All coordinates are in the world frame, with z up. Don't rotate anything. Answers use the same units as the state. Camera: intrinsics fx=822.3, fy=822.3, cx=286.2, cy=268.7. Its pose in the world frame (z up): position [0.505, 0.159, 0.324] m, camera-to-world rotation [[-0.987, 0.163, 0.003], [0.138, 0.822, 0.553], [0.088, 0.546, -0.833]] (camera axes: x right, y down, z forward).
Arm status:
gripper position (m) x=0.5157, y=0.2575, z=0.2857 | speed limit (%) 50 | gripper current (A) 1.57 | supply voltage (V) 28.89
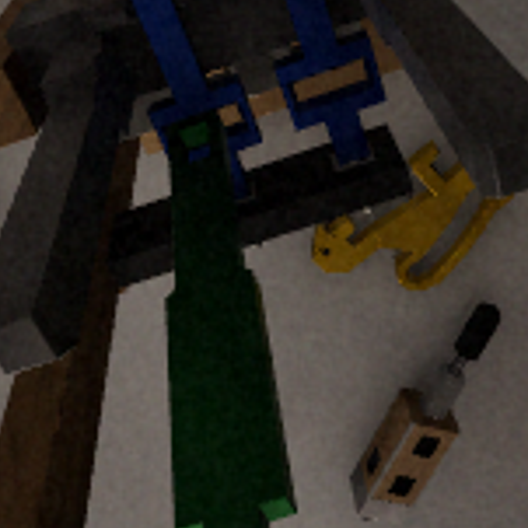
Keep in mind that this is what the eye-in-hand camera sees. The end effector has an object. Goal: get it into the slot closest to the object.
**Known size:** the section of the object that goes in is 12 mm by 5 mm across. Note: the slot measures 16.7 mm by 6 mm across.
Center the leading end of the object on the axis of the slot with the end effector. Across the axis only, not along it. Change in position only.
x=-0.0018, y=0.0037, z=0.0000
